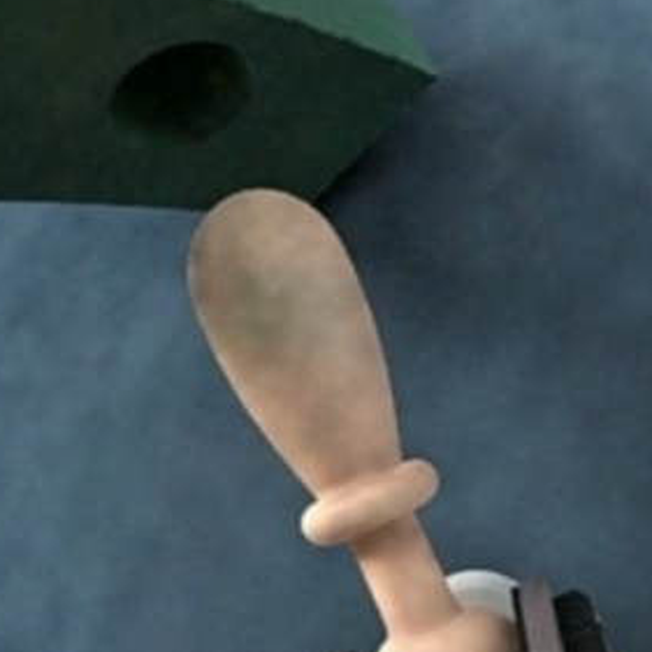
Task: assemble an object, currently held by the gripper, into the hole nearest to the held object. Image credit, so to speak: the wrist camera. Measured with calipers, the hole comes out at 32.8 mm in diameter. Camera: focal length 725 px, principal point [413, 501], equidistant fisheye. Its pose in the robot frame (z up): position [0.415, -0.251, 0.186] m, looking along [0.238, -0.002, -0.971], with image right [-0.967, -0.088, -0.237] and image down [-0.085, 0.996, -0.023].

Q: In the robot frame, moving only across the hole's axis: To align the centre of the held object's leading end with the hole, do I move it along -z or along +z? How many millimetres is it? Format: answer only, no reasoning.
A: 5 mm +z
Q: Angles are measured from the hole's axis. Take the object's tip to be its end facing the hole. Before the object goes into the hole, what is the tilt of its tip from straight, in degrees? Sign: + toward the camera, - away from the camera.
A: +12°
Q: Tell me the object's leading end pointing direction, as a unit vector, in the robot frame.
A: [0.45, -0.87, 0.20]
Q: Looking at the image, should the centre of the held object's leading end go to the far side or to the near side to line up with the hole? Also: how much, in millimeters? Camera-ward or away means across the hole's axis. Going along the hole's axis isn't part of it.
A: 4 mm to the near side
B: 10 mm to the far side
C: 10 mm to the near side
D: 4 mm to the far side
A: A
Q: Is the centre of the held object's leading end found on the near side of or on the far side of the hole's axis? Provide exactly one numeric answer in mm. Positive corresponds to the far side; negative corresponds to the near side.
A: 4
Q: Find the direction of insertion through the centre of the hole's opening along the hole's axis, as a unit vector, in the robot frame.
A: [0.50, -0.86, 0.00]
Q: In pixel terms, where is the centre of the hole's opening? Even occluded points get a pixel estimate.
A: [181, 99]
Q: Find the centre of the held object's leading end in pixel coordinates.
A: [234, 199]
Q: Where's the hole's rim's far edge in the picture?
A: [199, 142]
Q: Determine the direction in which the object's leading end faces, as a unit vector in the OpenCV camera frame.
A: [-0.41, -0.91, -0.09]
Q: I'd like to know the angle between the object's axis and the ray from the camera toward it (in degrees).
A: 68
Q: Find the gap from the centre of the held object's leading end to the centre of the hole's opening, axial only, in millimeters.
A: 28
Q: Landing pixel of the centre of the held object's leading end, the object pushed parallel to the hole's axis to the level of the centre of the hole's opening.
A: [195, 106]
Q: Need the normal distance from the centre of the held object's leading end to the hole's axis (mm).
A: 5
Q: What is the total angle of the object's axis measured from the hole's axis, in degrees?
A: 12
